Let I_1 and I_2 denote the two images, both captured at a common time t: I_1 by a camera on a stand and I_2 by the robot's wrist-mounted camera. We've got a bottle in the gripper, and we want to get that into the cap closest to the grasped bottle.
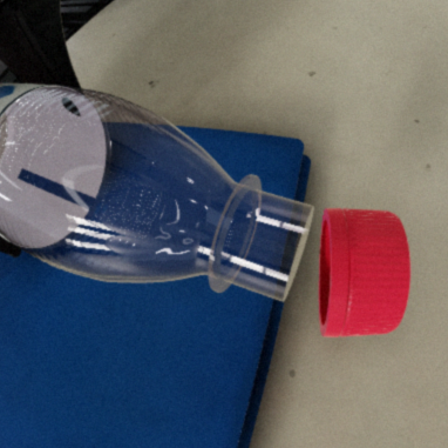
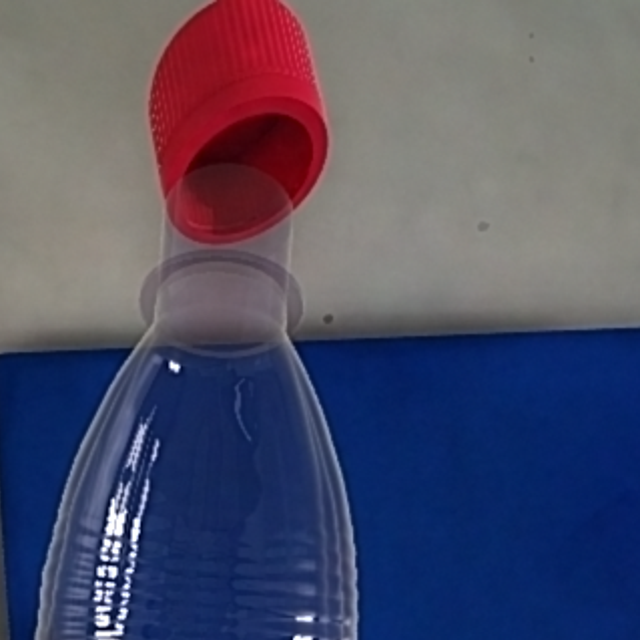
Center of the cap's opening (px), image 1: (324, 272)
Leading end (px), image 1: (299, 254)
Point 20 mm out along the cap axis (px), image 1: (244, 270)
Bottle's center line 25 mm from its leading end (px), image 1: (210, 225)
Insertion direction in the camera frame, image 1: [0.99, 0.01, -0.13]
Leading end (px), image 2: (227, 222)
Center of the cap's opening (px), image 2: (244, 181)
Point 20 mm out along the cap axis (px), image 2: (266, 287)
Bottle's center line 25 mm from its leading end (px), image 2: (217, 354)
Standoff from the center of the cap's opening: 6 mm
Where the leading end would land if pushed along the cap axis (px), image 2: (220, 188)
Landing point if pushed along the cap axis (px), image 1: (324, 254)
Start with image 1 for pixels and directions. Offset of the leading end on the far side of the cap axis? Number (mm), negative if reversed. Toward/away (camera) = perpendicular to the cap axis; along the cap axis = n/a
+2
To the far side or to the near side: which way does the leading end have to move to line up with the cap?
Near side
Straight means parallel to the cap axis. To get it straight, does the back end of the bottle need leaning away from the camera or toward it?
Toward the camera
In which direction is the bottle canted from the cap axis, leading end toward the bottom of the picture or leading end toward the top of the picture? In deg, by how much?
17° down
